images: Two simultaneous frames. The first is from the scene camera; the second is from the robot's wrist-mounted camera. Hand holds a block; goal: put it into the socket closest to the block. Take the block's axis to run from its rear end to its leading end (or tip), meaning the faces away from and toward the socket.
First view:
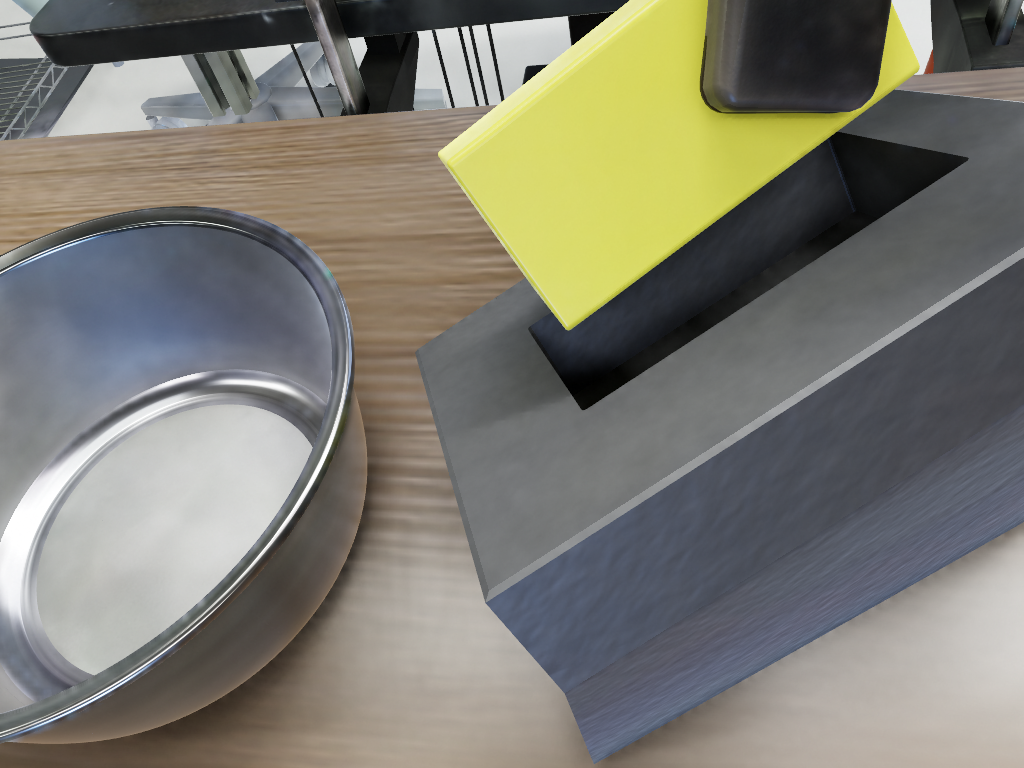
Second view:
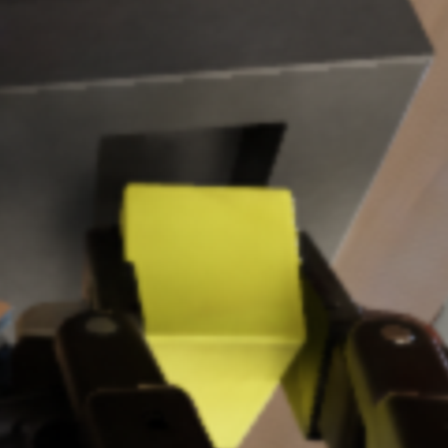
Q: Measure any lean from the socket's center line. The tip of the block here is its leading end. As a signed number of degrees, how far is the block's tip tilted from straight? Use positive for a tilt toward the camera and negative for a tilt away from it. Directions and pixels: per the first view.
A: +6°

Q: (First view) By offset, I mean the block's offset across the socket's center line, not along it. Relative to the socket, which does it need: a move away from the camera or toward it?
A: toward

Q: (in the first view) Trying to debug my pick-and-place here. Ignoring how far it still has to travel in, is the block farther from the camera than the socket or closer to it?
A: Farther

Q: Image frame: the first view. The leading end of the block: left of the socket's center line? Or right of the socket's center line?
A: right

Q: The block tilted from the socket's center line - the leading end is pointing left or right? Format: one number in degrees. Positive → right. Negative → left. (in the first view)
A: 6

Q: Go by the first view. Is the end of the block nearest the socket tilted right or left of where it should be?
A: right

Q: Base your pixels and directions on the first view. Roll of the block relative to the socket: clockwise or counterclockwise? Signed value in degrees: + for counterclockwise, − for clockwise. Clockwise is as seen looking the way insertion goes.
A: -1

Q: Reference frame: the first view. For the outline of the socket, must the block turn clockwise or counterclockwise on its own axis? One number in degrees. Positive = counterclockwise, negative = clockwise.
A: 1

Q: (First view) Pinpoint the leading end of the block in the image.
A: (704, 195)

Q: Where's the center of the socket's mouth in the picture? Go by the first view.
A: (718, 254)

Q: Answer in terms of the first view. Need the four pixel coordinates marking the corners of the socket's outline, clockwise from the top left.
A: (526, 328), (826, 129), (972, 157), (582, 411)

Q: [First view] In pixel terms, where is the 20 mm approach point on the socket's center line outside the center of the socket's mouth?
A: (667, 147)

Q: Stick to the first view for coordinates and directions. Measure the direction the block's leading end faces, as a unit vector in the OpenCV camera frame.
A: [0.58, 0.74, 0.34]

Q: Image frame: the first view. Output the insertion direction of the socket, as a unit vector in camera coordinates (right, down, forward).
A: [0.51, 0.73, 0.46]

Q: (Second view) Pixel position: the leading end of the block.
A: (183, 265)

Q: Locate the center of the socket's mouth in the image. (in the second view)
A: (173, 229)

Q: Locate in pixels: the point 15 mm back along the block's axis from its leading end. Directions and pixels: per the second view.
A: (187, 333)

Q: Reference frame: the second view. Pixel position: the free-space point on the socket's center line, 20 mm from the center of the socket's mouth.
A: (191, 312)

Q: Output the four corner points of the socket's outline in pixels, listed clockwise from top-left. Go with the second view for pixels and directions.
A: (99, 136), (288, 121), (228, 299), (85, 312)

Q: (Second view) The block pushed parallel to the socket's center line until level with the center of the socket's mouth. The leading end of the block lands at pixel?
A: (174, 224)

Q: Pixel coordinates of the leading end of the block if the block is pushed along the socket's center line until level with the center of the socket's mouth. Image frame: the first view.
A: (728, 248)
